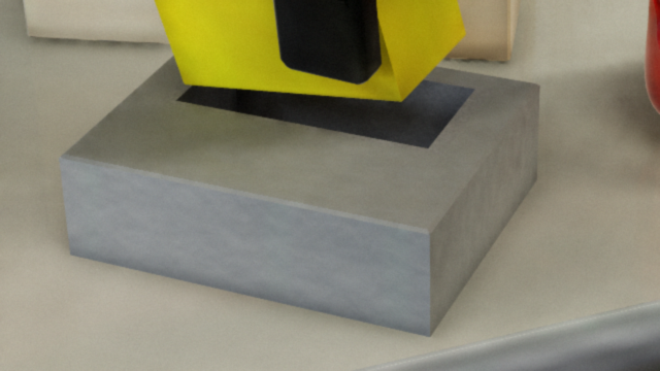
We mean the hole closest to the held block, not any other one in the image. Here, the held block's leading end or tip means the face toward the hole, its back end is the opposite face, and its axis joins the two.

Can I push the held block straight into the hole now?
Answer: No. Swing the held block's back end 14 degrees to the right, pivoting on its leading end. Roll it 9 degrees anticlockwise, as seen from its back end. Then slide it straight in.
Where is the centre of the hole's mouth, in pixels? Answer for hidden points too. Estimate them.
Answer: (325, 94)
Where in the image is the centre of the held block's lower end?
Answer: (322, 61)
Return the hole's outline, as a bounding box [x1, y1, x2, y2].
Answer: [175, 46, 475, 148]
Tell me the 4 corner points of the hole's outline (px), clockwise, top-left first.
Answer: (175, 100), (233, 46), (475, 89), (428, 148)
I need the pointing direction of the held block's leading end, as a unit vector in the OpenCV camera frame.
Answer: [0.26, 0.83, 0.49]
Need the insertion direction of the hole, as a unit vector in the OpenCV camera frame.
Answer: [0.03, 0.86, 0.51]
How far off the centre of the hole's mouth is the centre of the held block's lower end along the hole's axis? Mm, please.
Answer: 9 mm
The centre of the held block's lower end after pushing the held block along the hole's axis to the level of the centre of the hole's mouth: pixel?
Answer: (324, 95)
